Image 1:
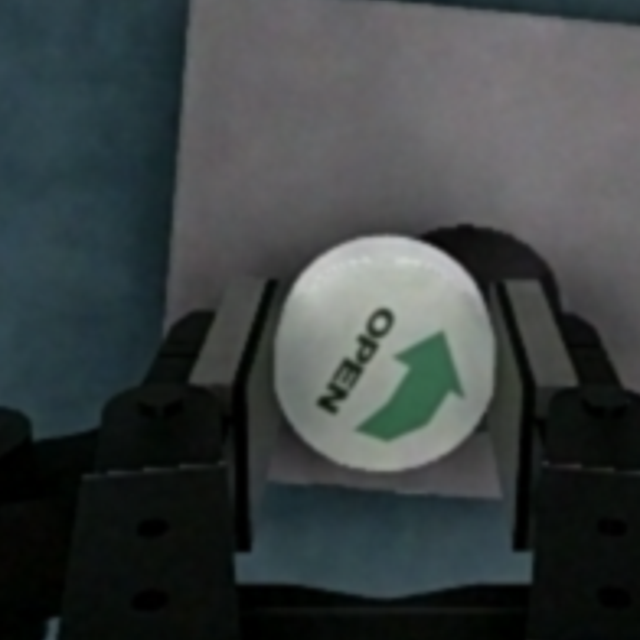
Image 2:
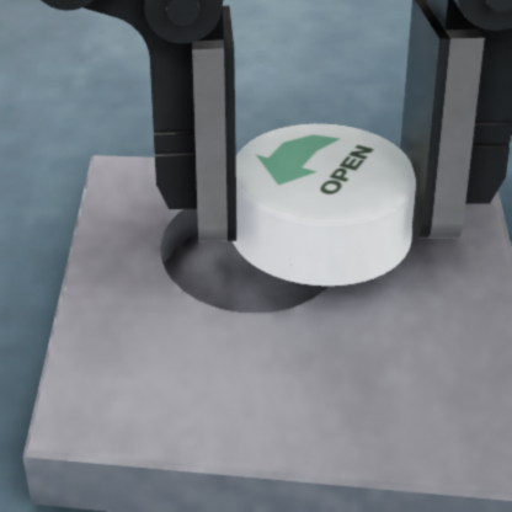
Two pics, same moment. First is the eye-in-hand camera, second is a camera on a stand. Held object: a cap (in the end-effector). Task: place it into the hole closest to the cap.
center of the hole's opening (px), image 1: [465, 330]
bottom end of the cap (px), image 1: [385, 338]
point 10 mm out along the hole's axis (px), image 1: [470, 343]
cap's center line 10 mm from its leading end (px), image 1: [385, 359]
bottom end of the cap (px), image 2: [318, 230]
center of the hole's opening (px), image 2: [249, 248]
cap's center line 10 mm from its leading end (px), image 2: [321, 185]
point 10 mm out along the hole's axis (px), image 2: [250, 207]
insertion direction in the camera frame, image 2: [0.10, 0.78, 0.61]
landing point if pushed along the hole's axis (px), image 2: [317, 245]
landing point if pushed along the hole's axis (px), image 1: [385, 333]
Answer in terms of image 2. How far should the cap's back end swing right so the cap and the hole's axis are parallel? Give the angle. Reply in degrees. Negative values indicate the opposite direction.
1
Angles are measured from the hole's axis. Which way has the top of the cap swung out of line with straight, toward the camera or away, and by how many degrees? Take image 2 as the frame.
Away from the camera, 6°
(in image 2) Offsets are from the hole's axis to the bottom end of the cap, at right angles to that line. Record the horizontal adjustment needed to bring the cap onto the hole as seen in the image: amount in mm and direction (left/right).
12.3 mm left
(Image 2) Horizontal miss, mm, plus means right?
12.3 mm
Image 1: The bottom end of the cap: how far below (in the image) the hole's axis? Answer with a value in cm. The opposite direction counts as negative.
0.04
